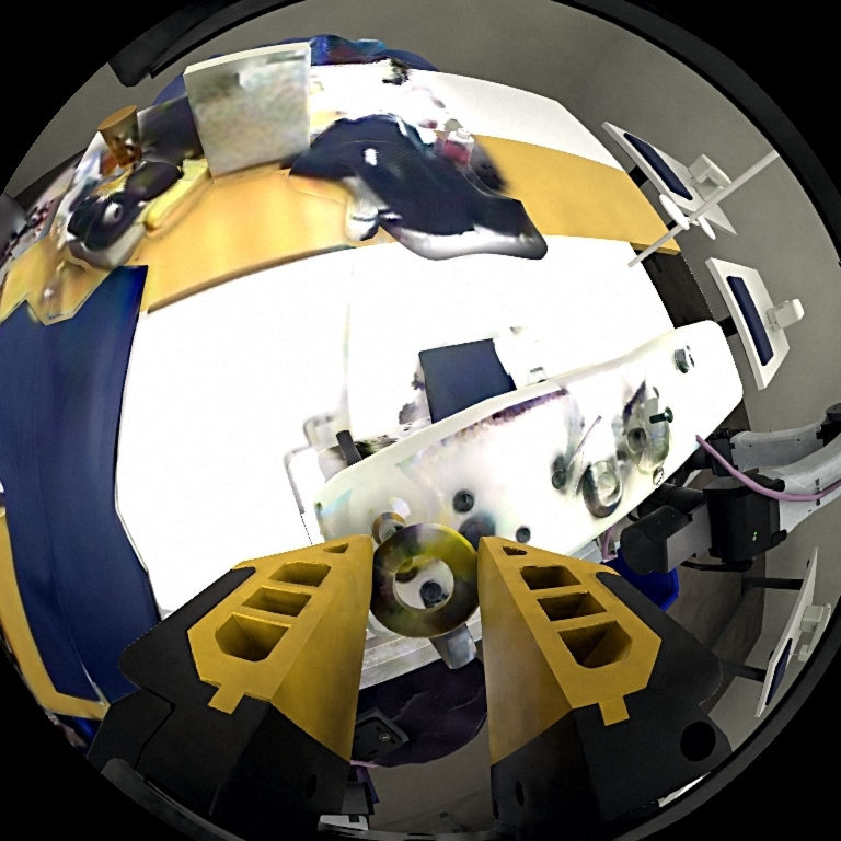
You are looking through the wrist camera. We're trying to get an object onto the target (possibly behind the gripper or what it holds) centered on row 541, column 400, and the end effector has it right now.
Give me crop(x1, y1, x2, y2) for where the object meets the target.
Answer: crop(330, 530, 490, 690)
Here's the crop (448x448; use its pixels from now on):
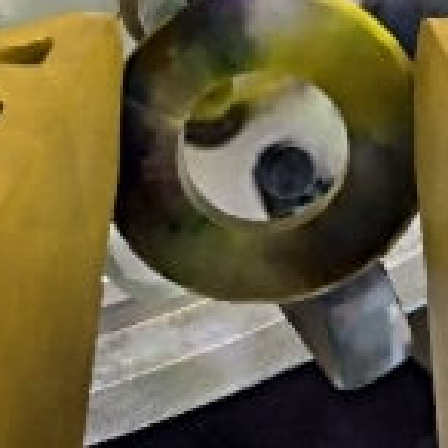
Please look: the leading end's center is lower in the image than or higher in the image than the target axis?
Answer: lower
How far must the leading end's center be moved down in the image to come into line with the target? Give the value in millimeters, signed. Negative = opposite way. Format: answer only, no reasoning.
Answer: -10
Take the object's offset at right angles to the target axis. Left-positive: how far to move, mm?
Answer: 4 mm
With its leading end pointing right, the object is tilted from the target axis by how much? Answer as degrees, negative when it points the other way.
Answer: 16
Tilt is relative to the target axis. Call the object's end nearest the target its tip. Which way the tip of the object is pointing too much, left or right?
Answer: It points too much to the right.
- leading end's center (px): x=261, y=142
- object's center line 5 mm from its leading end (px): x=260, y=152
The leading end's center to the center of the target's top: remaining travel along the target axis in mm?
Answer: Can't tell exactly from nearly end-on: about 11 to 23 mm. A look from the side would settle it.
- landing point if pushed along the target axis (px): x=228, y=107
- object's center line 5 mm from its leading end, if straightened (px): x=273, y=154
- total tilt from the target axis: 16°
